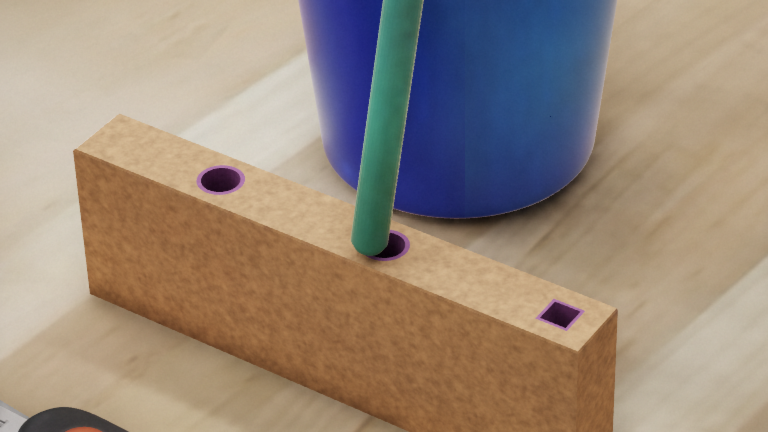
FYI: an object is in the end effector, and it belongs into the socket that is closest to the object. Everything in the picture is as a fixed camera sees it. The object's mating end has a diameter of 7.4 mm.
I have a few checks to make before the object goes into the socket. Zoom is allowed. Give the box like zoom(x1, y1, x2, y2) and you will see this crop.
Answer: zoom(280, 130, 440, 290)
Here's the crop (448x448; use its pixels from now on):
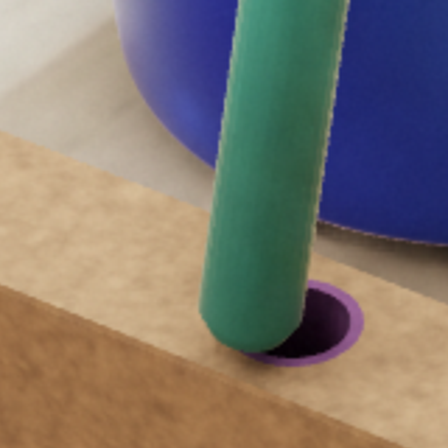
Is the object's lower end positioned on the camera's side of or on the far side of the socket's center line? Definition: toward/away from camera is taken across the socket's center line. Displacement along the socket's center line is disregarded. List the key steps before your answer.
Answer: Bottom at [247, 328], socket at [293, 322]
Gap along the axis ≈ 1.0 mm
Pushed straight in, it lands at [247, 339]
Its miss has a component of 15.7 px towards the camera
Scale that way ≈ 8.96 px/mm
Offset = 15.7 / 8.96 = 1.8 mm
=> Camera's side
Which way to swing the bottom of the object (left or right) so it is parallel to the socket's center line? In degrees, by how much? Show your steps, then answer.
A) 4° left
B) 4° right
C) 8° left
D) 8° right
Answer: Bottom at [247, 328]
20 mm back along its center line: [280, 93]
If it were straight, that would be at [239, 100]
The difference has a component of 40.6 px right
At about 14.64 px/mm, that's 40.6 / 14.64 = 2.8 mm
Its back end leans asin(2.8 / 20) = 8° that way, so its bottom points left
=> D
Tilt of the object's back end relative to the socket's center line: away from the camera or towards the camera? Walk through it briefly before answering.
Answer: If it were straight, the object would be seen about 51° from end-on
It's seen about 54° from end-on
Its back end leans 54 - 51 = 3° away from the camera, so its bottom points towards the camera
=> Away
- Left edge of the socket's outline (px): [235, 324]
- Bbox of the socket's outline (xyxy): [236, 286, 350, 358]
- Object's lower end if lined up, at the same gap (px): [293, 311]
